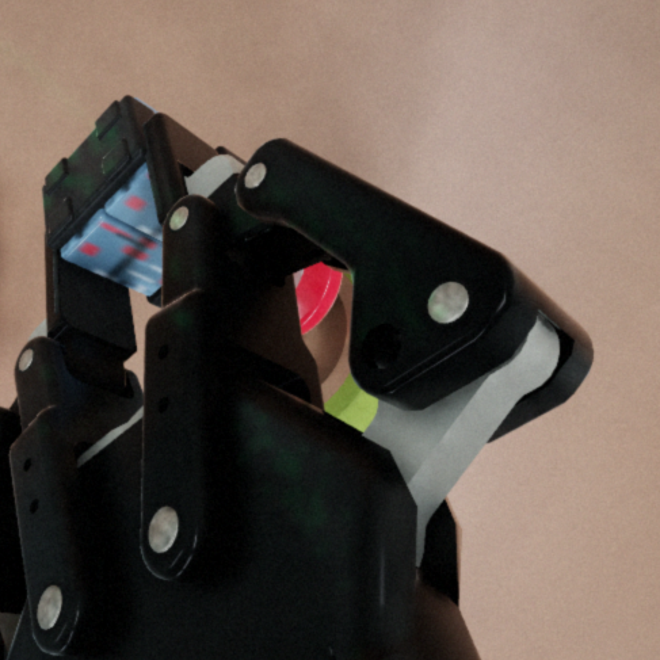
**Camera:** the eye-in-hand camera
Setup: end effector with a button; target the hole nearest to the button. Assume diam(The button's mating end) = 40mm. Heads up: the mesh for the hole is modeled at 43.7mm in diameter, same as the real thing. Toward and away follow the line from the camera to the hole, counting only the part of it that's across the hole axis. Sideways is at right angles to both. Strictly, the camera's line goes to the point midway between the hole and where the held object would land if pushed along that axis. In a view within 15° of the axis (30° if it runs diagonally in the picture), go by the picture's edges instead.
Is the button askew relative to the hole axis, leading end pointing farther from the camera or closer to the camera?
Closer

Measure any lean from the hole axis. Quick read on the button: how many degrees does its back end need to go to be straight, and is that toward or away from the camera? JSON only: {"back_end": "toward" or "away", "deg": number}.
{"back_end": "toward", "deg": 6}

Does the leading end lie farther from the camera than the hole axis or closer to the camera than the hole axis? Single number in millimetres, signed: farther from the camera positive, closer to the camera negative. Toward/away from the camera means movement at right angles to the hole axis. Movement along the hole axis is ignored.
0

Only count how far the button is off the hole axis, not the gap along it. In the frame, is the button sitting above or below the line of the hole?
Above

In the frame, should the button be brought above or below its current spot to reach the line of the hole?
Below

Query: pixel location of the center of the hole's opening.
(287, 335)

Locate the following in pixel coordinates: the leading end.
(297, 283)

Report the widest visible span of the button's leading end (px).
119 px

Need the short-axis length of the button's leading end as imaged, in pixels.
84 px

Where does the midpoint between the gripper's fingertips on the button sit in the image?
(128, 187)

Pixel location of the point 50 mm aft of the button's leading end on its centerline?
(180, 220)

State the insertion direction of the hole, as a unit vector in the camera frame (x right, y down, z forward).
[0.58, 0.38, 0.72]

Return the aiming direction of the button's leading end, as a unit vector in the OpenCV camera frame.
[0.67, 0.37, 0.64]

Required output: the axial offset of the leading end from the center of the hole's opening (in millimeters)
9 mm

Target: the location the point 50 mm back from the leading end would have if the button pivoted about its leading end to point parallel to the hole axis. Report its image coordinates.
(196, 217)

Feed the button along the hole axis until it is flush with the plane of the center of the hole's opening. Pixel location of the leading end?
(312, 294)

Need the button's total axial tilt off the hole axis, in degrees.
7°
